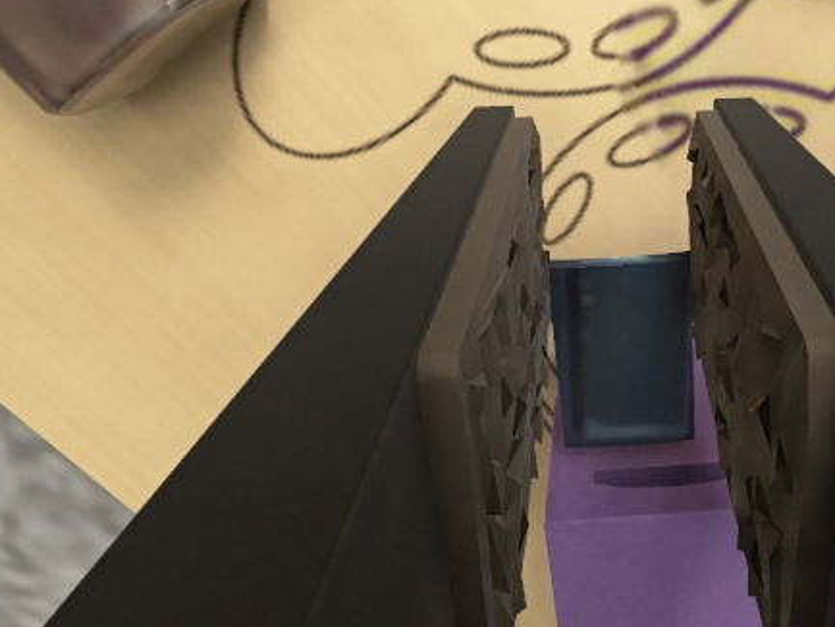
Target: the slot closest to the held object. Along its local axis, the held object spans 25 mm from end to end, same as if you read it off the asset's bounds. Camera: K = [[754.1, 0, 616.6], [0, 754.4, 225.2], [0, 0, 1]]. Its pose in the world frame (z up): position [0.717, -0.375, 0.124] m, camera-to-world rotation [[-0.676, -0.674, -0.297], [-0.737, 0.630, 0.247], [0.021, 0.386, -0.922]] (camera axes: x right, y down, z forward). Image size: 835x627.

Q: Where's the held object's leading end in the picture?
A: (629, 442)

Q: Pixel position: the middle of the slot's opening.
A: (669, 476)

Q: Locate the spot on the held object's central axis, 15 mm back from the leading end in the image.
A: (623, 335)

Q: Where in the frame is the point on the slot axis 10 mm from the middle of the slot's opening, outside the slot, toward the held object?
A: (665, 405)

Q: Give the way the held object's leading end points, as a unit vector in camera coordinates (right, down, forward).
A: [0.06, 0.92, 0.40]

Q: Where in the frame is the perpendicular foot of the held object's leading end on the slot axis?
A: (668, 459)

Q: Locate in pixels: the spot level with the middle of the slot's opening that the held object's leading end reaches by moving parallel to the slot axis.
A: (631, 458)

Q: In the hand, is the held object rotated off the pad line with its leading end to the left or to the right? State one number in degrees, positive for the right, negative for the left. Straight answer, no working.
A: 1

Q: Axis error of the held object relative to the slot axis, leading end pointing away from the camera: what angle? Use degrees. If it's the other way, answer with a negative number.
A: 1

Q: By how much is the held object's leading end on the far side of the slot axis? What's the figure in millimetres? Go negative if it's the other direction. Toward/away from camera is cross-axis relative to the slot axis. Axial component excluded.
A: 3

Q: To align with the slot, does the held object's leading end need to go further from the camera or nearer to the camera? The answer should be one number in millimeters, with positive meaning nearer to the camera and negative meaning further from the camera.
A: 3

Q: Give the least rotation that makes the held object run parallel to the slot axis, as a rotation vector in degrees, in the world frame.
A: [0, 0, 0]

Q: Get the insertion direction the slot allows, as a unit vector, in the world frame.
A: [-0.78, 0.63, 0.00]
